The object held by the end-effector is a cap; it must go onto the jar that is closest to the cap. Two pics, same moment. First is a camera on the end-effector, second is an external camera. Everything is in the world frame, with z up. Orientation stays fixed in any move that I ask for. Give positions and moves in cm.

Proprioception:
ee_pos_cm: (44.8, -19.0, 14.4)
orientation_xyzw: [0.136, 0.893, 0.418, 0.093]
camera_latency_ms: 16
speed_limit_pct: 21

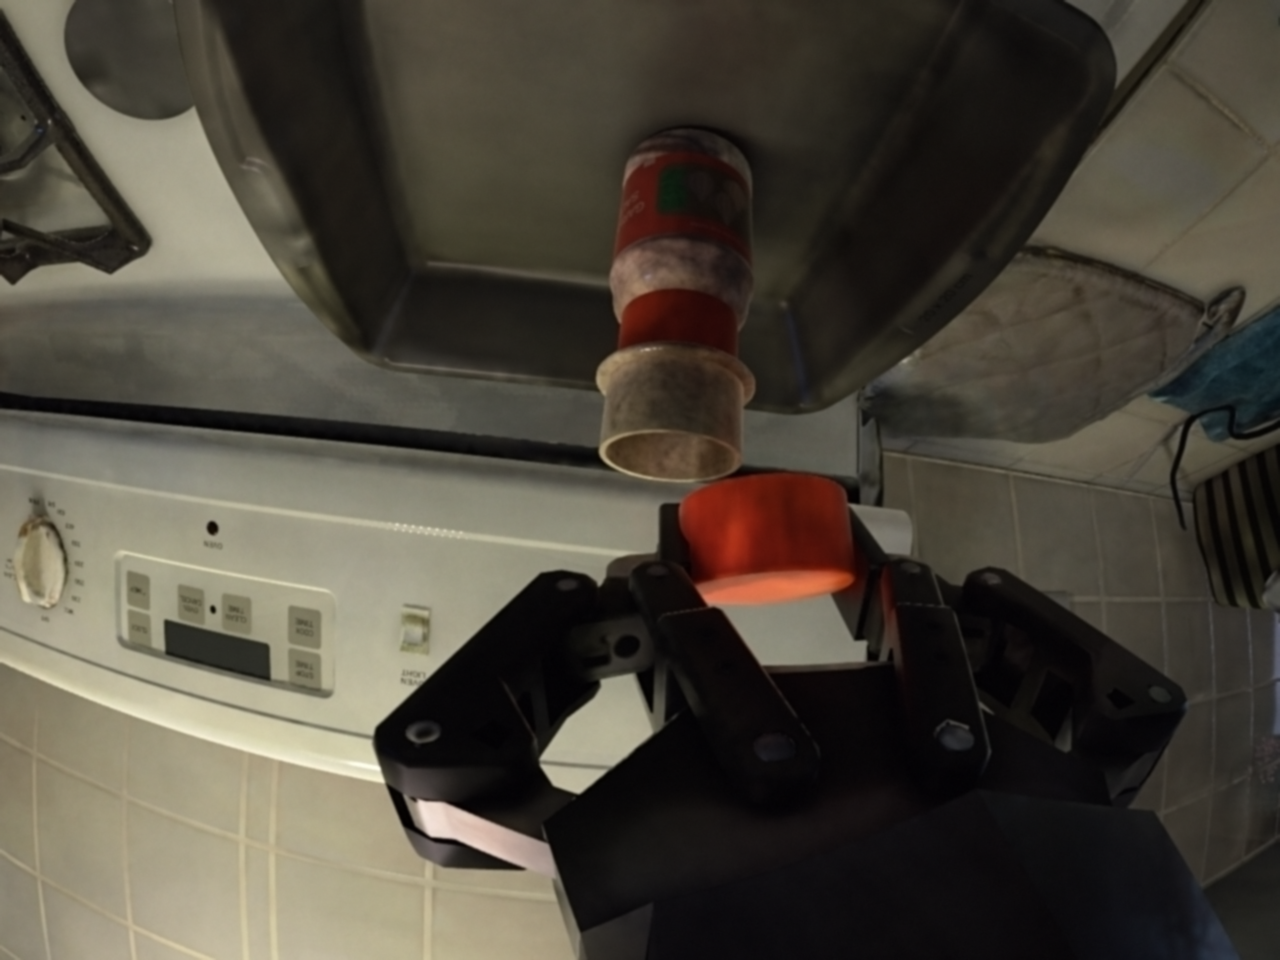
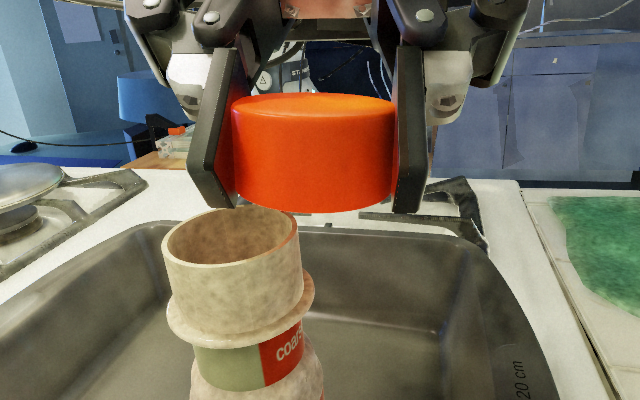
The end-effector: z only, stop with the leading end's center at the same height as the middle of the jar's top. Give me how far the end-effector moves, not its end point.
(0.0, 0.0, -1.2)
